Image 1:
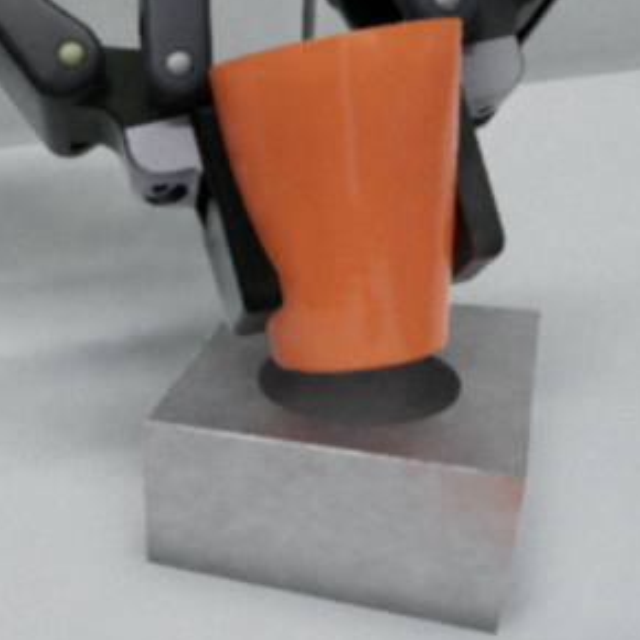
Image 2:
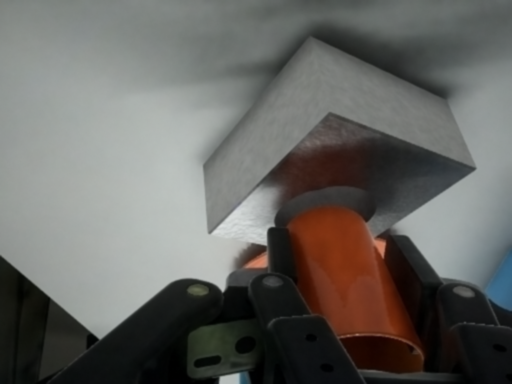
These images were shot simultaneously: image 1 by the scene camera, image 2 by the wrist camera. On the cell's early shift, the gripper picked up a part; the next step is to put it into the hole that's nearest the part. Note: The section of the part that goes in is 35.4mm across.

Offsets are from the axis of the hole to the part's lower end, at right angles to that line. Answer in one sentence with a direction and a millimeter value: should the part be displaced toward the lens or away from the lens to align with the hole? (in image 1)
It should be displaced 2.9 mm away from the lens.

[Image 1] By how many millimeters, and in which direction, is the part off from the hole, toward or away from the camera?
2.9 mm toward the camera

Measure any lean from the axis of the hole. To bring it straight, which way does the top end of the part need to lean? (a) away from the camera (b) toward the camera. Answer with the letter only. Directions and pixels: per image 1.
b

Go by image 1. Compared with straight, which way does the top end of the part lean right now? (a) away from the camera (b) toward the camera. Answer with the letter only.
a

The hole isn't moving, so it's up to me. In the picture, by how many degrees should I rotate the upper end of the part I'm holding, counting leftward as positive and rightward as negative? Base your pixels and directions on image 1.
-9°
